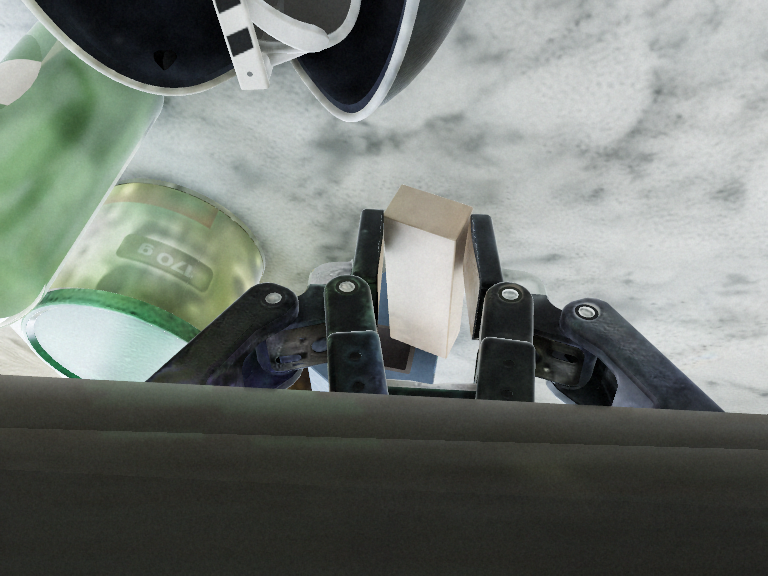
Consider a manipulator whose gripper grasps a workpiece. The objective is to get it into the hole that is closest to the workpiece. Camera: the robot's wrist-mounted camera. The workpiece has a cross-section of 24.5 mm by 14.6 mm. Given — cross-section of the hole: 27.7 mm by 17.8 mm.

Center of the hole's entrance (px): x=376, y=345
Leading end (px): x=425, y=334
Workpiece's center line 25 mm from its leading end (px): x=425, y=300
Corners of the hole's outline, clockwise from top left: x=349, y=321, x=413, y=333, x=405, y=370, x=339, y=357
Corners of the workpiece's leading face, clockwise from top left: x=404, y=309, x=460, y=330, x=446, y=359, x=389, y=337
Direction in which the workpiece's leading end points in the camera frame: [0.04, 0.56, 0.83]
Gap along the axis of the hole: 10.6 mm
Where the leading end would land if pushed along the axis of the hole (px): x=423, y=347
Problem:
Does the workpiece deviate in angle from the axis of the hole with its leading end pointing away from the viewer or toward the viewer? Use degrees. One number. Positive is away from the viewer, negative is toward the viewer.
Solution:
1
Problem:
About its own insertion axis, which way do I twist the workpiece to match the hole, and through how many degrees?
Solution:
Counterclockwise, through 13 degrees.
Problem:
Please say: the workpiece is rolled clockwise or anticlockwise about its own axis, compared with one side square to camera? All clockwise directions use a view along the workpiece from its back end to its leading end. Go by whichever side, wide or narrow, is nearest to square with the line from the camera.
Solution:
Clockwise
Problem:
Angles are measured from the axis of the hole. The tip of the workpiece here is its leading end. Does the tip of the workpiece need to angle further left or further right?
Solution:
Further left
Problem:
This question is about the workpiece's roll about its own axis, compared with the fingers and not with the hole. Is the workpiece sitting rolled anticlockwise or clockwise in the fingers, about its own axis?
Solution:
Clockwise
